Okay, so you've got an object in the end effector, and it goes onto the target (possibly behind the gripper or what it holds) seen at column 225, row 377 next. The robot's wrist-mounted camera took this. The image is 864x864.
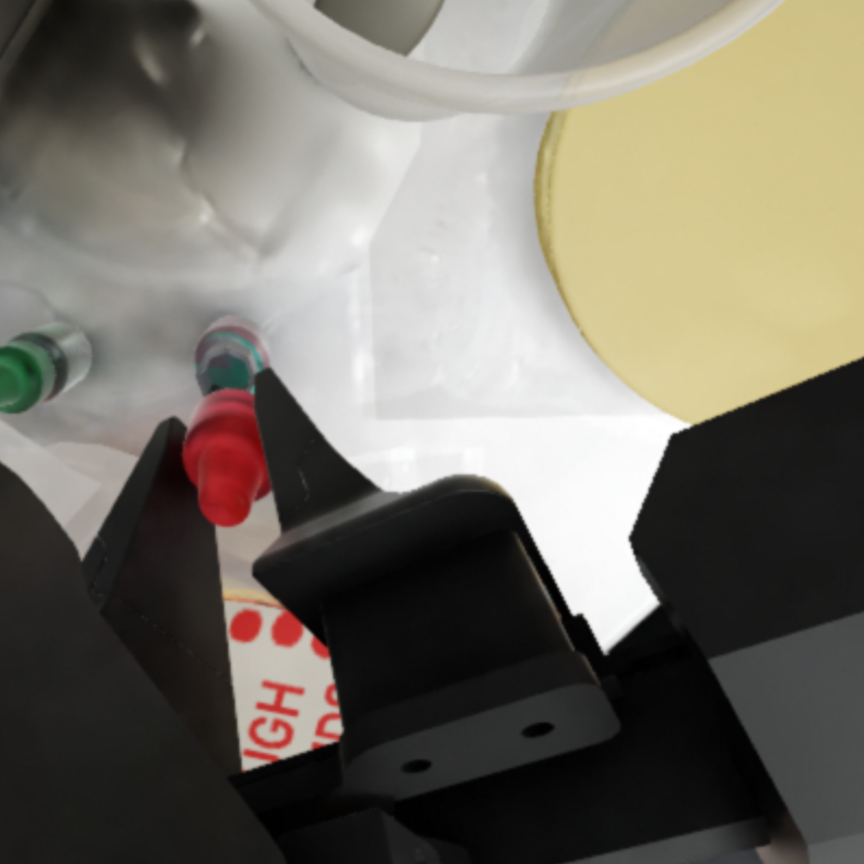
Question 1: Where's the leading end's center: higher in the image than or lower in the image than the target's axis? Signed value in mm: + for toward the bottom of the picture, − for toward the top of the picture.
4.7
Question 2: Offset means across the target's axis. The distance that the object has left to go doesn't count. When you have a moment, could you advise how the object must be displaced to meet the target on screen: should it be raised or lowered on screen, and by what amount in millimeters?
Raised, 4.7 mm
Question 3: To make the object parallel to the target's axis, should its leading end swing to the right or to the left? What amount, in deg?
left, 1 degree
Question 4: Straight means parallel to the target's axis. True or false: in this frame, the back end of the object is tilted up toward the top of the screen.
False
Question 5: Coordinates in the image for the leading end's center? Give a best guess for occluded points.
(236, 430)
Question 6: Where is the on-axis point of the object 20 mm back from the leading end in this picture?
(226, 473)
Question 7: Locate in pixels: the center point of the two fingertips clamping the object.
(224, 411)
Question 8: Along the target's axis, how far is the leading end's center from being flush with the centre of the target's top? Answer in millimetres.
Can't tell exactly from nearly end-on: roughly 28 to 48 mm. A side view would help.
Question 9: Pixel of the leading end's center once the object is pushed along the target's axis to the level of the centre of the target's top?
(247, 394)
